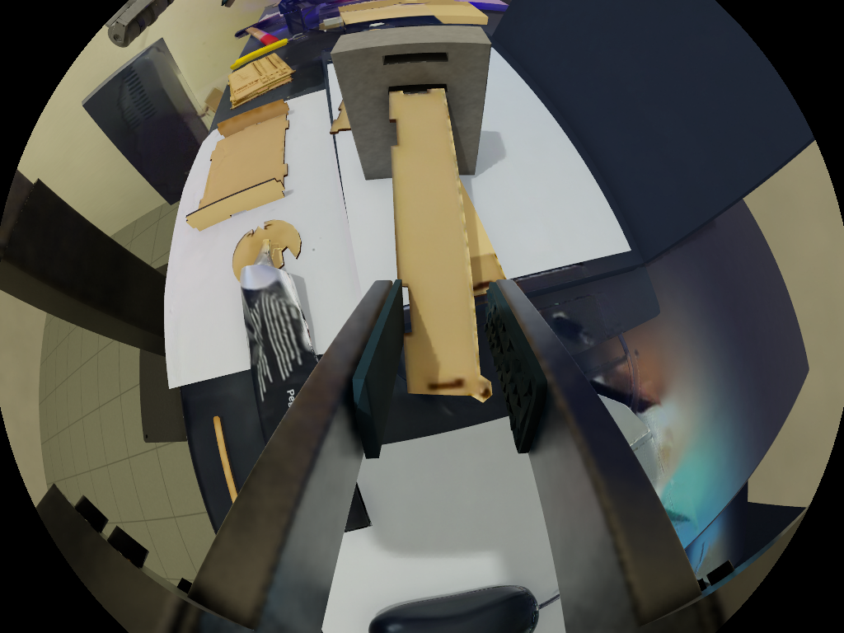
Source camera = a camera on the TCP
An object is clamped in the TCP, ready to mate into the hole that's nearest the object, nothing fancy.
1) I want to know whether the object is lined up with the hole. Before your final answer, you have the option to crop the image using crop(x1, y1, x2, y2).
crop(300, 60, 530, 290)
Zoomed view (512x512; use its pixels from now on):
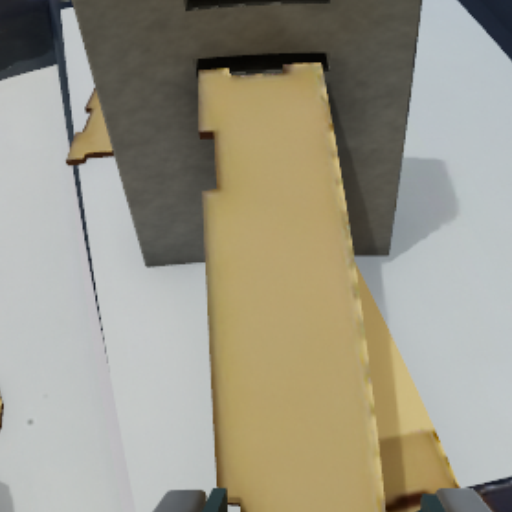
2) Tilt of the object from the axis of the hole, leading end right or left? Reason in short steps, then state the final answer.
Leading end at (260, 68)
50 mm back along its center line: (277, 259)
If it were straight, that would be at (265, 218)
The difference has a component of 10.8 px right
At about 6.17 px/mm, that's 10.8 / 6.17 = 1.8 mm
Its rear end leans asin(1.8 / 50) = 2° that way, so its leading end points left
=> left
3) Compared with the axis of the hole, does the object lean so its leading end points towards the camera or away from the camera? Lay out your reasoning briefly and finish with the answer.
Leading end at (260, 68)
50 mm back along its center line: (277, 259)
If it were straight, that would be at (265, 218)
The difference has a component of 46.4 px away from the camera
At about 4.28 px/mm, that's 46.4 / 4.28 = 10.8 mm
Its rear end leans asin(10.8 / 50) = 12° that way, so its leading end points towards the camera
=> towards
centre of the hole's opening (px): (261, 63)
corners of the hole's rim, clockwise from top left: (192, 59), (329, 52), (329, 71), (195, 78)
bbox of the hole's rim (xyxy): [192, 52, 329, 78]
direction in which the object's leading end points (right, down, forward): [-0.07, -0.99, 0.09]
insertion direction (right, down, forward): [-0.03, -0.95, 0.30]
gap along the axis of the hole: 1.5 mm
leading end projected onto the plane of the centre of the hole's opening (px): (260, 65)
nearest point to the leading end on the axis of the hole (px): (261, 67)
